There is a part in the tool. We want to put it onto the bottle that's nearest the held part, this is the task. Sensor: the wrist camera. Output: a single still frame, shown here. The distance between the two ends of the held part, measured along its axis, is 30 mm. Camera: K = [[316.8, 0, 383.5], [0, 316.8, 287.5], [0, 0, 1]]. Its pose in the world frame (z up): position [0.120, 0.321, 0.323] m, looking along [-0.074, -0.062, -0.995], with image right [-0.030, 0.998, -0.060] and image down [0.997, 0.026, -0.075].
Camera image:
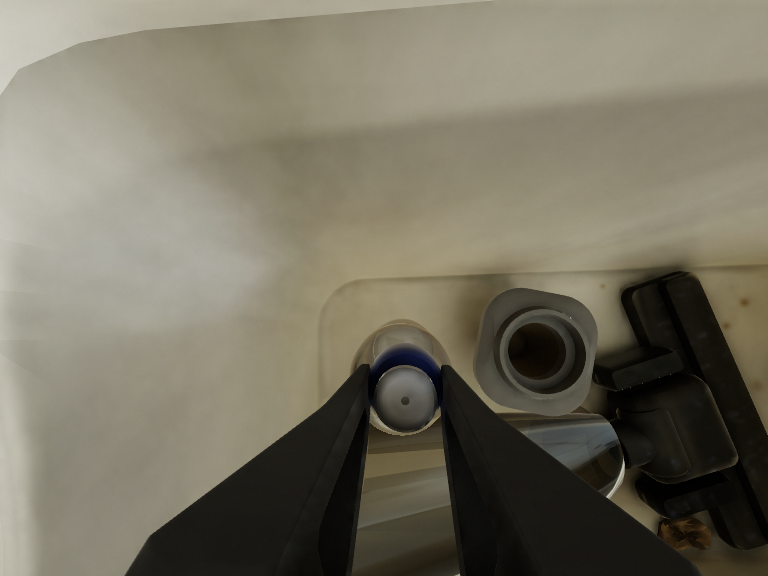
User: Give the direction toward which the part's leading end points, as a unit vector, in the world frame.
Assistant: [-0.01, 0.01, -1.00]

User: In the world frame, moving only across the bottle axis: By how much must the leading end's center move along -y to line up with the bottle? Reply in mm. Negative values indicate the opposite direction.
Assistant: +1.6

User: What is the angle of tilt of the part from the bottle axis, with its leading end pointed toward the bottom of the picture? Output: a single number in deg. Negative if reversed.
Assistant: 0

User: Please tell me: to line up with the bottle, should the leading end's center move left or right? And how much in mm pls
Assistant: Left, 1.9 mm

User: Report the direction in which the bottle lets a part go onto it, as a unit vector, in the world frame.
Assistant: [0.00, 0.00, -1.00]

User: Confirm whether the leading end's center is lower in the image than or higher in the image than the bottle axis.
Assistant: Higher

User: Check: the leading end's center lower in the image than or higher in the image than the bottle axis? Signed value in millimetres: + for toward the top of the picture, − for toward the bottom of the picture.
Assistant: +11.6
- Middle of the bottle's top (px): (400, 405)
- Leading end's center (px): (405, 378)
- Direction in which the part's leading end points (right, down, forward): [0.07, 0.07, 1.00]
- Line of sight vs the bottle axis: 16 deg
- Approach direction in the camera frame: [0.06, 0.08, 1.00]
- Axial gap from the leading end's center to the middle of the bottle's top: 4.9 mm
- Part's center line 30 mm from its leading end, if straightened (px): (405, 399)
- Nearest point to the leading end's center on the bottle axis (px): (400, 409)
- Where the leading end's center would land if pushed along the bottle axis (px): (405, 375)
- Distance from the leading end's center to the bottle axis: 11.8 mm
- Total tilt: 1 deg
